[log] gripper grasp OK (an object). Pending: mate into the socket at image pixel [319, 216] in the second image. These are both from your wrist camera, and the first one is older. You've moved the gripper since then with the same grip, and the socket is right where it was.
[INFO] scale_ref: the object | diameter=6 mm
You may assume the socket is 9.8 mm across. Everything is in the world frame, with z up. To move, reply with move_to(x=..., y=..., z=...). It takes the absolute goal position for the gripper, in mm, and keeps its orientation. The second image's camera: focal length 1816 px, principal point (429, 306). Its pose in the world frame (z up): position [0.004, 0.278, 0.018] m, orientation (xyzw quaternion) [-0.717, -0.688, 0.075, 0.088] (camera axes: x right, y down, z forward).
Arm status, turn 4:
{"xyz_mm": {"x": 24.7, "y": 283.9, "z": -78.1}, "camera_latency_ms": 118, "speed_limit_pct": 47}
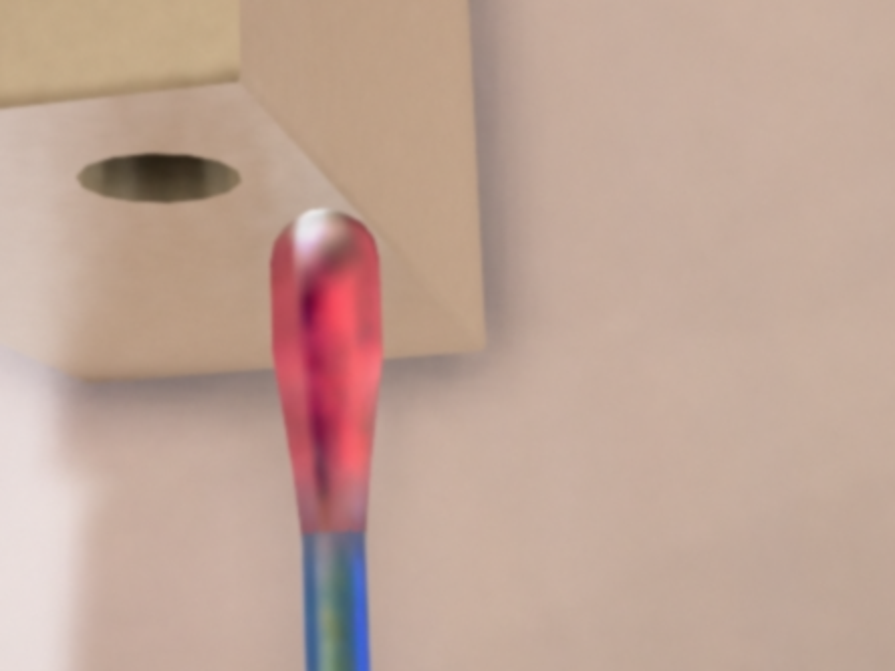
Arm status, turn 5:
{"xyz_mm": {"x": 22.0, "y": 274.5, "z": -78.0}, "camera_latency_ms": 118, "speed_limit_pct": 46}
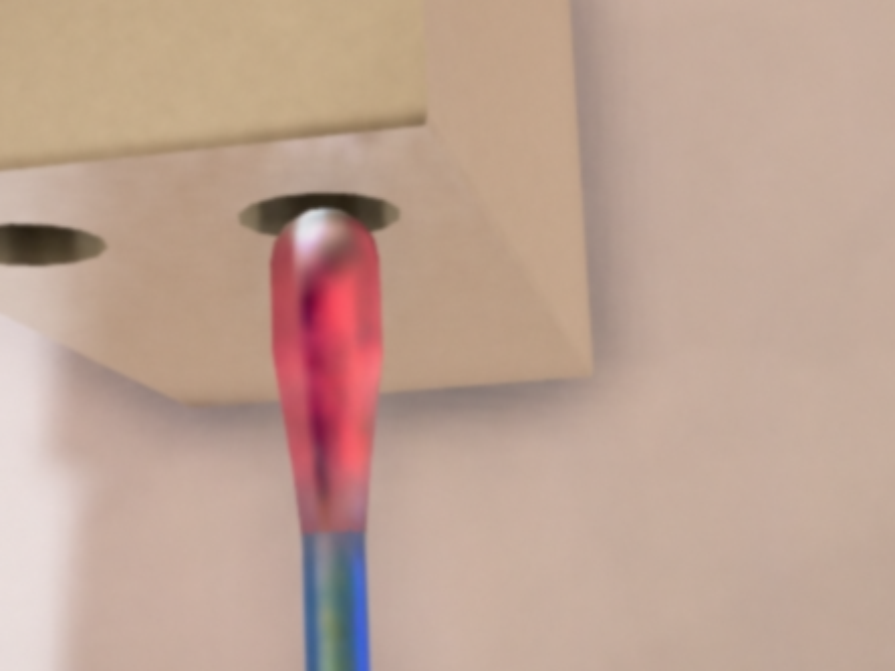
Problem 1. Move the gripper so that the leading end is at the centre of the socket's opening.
move_to(x=19.9, y=274.0, z=-86.4)
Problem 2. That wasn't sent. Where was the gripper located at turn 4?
{"x": 24.7, "y": 283.9, "z": -78.1}
